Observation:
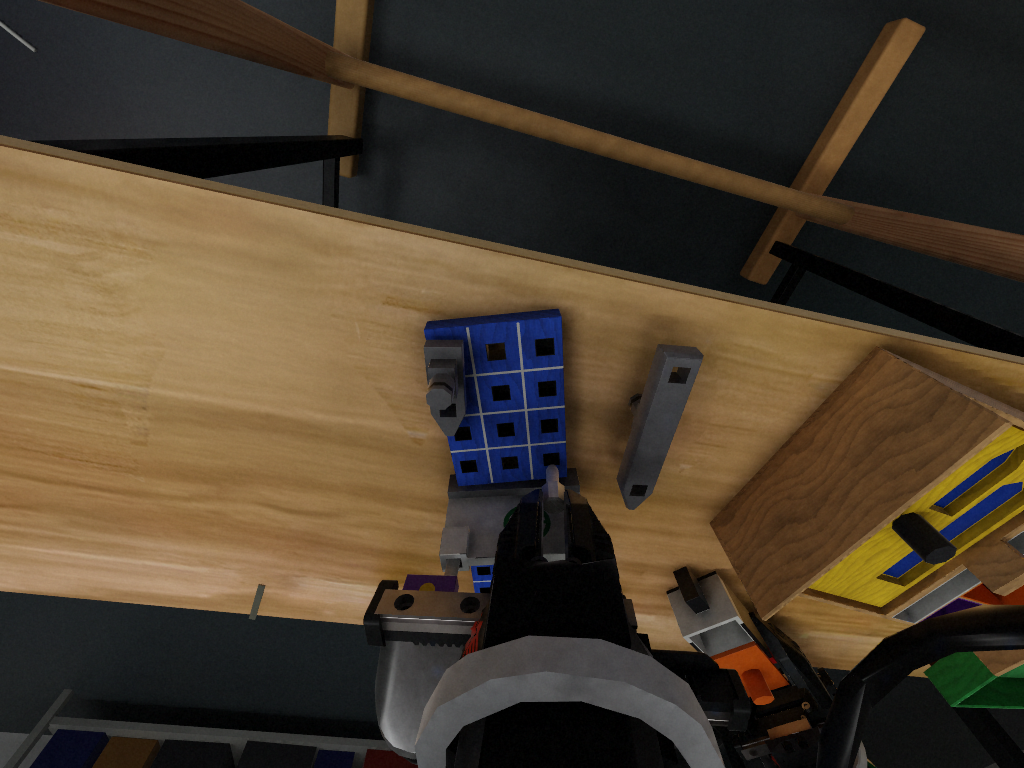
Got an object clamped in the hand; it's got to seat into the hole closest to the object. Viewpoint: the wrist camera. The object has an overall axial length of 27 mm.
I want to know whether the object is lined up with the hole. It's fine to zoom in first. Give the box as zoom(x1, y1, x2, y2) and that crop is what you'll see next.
zoom(490, 430, 590, 530)
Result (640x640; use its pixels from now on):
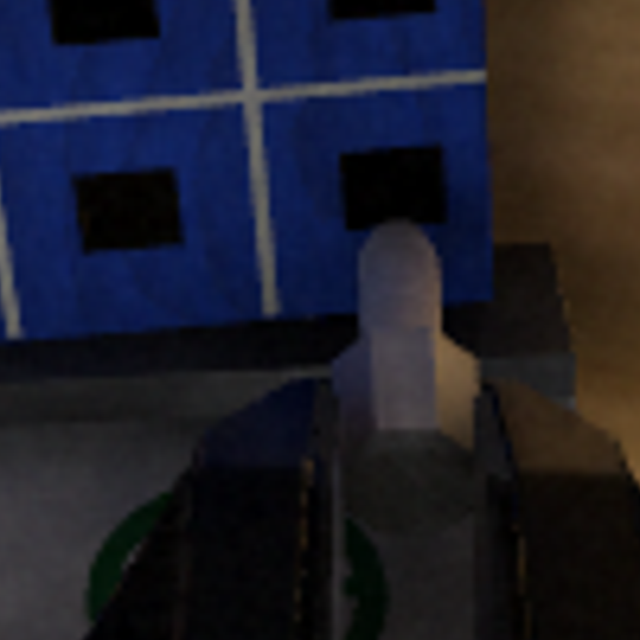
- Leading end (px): [396, 235]
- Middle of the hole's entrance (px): [393, 187]
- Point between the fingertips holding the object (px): [405, 404]
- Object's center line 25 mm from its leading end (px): [408, 471]
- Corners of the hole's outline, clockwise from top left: [343, 155], [439, 147], [442, 219], [348, 227]
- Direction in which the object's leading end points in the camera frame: [0.05, -0.53, 0.85]
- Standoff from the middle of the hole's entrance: 3.0 mm
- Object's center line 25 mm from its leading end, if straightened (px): [432, 467]
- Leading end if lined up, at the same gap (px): [397, 212]
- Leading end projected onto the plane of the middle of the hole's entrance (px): [392, 210]

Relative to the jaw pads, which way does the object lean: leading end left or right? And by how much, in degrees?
Left, 2°

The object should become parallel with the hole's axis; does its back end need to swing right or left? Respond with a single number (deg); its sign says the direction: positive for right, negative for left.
+4
